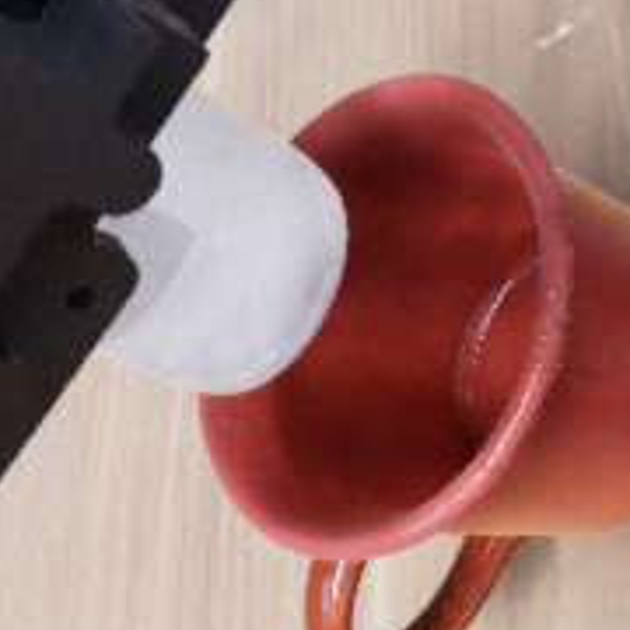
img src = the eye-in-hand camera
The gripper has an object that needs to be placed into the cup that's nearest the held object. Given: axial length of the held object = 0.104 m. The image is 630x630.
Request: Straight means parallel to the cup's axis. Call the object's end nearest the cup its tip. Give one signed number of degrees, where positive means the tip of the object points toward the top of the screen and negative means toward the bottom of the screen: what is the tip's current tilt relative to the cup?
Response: -6.5

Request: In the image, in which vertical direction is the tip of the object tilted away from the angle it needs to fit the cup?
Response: Down

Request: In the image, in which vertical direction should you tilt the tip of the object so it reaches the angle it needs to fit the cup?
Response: Up

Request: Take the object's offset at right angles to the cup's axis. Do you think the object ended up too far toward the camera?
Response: No

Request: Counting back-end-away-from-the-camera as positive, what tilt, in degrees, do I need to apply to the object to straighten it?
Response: -5.8 degrees

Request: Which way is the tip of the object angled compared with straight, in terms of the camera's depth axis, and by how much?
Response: Toward the camera, 5.8°
